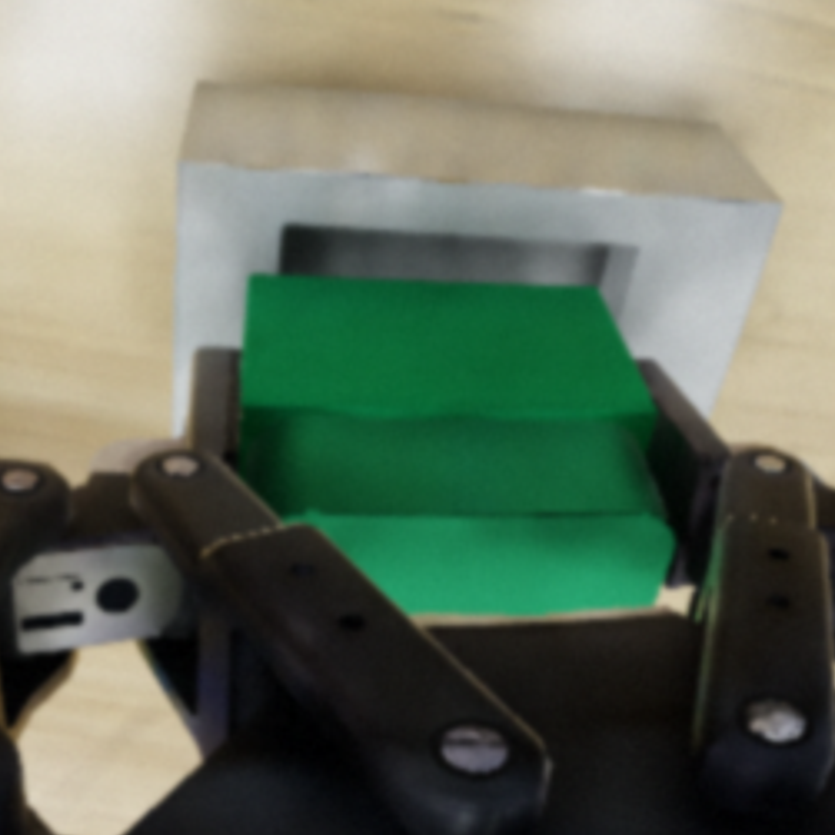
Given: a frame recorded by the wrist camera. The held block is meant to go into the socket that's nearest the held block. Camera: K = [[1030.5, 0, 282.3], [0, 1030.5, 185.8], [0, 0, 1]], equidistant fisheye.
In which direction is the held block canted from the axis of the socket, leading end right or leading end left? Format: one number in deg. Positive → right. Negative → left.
-1
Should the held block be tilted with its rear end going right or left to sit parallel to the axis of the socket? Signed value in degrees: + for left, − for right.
1
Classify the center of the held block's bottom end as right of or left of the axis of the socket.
Left
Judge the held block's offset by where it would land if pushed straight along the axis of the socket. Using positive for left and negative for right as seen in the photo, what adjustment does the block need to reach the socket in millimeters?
-7.6 mm
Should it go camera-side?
Yes.
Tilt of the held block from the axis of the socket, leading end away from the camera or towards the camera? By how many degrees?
Away, 3 degrees
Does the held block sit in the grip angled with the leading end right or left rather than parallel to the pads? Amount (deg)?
Right, 1 degree
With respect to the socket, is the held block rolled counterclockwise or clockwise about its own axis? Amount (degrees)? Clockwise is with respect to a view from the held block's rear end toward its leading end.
Counterclockwise, 1 degree
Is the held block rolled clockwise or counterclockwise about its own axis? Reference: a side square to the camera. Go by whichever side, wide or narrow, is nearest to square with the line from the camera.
Clockwise
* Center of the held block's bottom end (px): (418,354)
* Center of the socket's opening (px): (452,314)
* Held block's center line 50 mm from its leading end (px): (453,548)
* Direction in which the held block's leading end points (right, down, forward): [0.01, -0.42, 0.91]
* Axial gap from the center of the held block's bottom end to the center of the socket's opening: 6.9 mm
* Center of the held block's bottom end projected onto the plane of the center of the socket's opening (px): (414,332)
